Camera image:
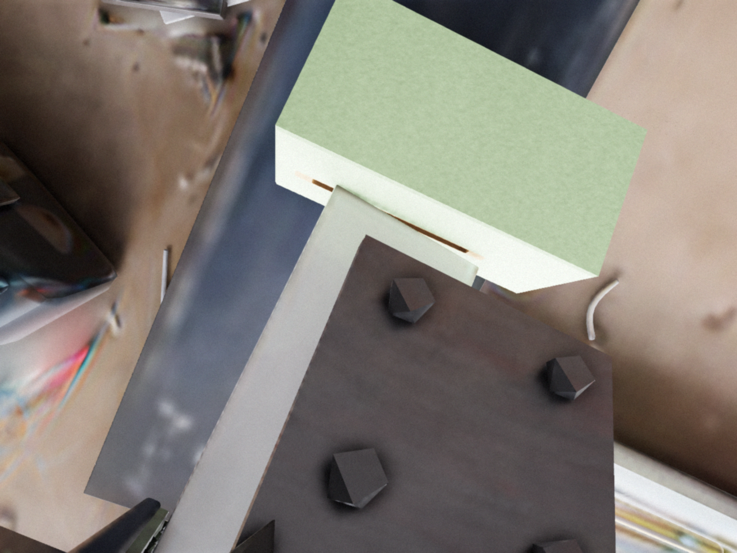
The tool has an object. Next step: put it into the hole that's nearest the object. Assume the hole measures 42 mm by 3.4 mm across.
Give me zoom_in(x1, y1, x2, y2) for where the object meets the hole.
zoom_in(260, 80, 610, 430)
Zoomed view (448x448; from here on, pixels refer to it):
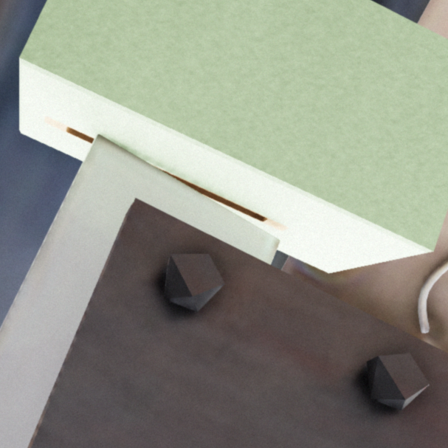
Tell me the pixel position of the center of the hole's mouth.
(167, 175)
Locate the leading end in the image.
(192, 185)
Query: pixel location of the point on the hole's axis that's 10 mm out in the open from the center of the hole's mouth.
(147, 222)
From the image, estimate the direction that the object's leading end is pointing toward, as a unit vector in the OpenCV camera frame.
[0.40, -0.89, 0.23]
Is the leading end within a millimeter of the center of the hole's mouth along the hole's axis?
yes
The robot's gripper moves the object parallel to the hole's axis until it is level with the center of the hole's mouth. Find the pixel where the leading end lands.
(193, 182)
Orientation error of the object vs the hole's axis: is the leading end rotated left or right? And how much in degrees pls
right, 1 degree
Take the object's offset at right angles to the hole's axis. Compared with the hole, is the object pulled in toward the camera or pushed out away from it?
Pulled in
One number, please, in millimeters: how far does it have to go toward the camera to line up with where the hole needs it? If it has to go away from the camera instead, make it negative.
-2.4 mm
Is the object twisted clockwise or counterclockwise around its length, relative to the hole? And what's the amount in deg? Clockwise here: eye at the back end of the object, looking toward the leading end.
clockwise, 6 degrees
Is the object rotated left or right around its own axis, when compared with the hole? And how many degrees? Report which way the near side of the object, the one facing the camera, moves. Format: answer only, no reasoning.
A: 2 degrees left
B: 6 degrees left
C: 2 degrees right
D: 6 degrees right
D
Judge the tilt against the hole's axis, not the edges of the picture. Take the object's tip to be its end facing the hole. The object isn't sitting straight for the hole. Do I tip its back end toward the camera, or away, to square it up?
Away
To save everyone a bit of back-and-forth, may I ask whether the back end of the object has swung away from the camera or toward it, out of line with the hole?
Toward
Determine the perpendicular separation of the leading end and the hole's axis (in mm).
5.5 mm
